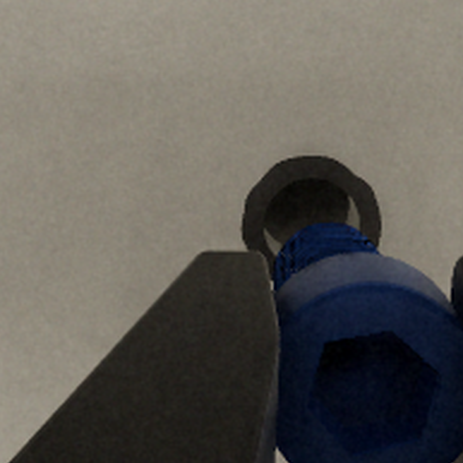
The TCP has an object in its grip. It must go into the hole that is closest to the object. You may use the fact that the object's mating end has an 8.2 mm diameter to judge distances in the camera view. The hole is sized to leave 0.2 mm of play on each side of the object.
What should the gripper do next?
Shift the object 1.5 mm to the right and 3.3 mm toward the bottom of the picture. Then push it straight in.
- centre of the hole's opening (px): (311, 225)
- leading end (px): (327, 275)
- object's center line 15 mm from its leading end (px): (348, 329)
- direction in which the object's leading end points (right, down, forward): [0.03, -0.12, 0.99]
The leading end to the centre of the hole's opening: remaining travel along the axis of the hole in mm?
Hard to tell when looking along the axis: probably 24 to 42 mm. A side view would help.
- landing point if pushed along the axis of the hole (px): (295, 189)
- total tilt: 0.1°
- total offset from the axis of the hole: 3.6 mm
